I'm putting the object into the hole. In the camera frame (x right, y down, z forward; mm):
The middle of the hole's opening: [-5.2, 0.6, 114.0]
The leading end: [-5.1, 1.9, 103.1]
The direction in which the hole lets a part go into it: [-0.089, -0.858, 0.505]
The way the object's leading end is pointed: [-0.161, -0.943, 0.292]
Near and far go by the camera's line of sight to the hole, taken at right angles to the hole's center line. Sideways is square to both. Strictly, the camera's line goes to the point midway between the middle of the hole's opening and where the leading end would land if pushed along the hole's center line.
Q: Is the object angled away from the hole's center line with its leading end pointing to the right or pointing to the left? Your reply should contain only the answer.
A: left

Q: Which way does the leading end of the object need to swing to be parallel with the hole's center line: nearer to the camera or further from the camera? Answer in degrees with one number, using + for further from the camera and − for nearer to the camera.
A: 13

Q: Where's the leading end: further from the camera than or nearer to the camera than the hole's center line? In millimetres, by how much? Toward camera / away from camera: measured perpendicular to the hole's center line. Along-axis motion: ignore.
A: 8.8 mm nearer

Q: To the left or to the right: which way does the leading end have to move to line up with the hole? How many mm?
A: 0.5 mm right
